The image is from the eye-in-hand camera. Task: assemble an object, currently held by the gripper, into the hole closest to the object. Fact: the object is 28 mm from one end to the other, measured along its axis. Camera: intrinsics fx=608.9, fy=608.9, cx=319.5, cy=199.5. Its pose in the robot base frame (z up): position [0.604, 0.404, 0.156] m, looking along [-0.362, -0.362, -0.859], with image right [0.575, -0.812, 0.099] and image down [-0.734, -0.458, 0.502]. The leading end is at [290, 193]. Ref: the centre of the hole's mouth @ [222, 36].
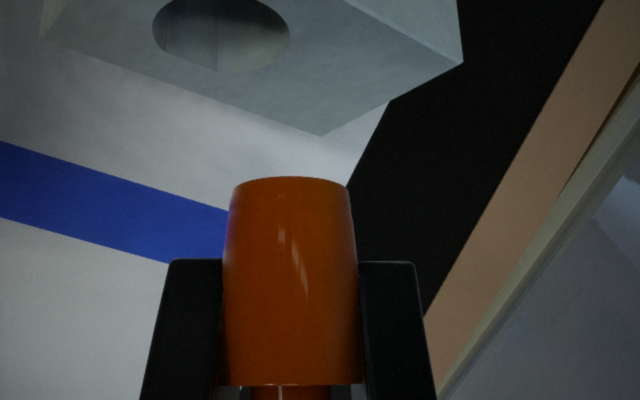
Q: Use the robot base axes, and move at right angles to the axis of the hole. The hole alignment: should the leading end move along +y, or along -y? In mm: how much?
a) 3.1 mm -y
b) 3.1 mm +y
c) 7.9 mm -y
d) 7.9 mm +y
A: d

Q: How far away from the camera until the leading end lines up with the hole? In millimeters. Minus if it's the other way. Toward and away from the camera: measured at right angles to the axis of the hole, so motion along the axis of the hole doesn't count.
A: -0.2

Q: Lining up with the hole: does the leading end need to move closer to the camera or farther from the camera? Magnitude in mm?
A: 0.2 mm closer

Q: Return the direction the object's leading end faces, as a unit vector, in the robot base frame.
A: [0.60, 0.36, -0.71]

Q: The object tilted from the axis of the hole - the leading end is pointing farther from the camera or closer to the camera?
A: Closer

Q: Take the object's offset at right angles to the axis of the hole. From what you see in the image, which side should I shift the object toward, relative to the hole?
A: The left

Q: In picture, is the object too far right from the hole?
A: Yes

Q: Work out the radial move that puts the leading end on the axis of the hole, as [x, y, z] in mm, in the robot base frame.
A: [-4.6, 7.9, 0.0]

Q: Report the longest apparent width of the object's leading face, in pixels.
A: 120

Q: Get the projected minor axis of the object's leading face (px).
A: 33

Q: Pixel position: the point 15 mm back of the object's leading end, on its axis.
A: [290, 313]

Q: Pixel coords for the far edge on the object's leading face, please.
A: [286, 208]

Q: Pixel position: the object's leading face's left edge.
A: [229, 192]

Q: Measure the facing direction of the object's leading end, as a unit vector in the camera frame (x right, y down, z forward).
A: [-0.02, -0.96, 0.27]

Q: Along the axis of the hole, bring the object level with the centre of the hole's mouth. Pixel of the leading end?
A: [288, 40]

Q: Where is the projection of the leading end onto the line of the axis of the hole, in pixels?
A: [216, 191]
